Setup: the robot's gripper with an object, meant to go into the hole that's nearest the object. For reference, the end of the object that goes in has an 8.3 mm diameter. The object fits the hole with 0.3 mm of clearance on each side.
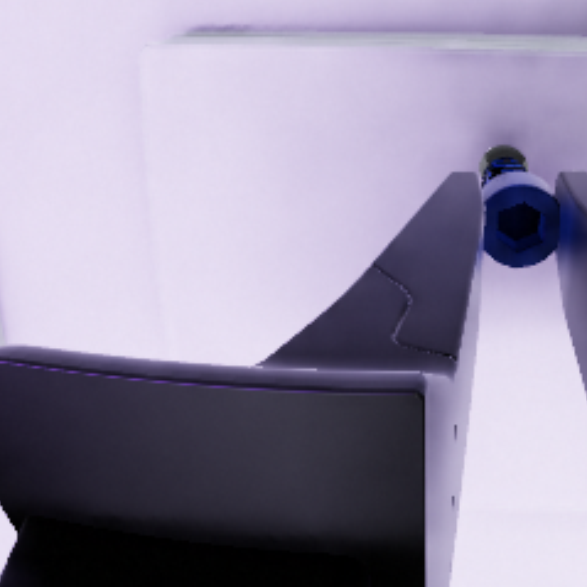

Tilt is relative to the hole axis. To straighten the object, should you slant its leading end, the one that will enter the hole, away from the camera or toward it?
toward
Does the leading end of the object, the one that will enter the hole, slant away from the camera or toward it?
away
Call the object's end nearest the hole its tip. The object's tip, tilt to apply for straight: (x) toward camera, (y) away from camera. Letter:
x
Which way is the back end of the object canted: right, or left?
It's canted right.
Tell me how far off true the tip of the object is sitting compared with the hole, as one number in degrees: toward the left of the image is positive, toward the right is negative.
5°
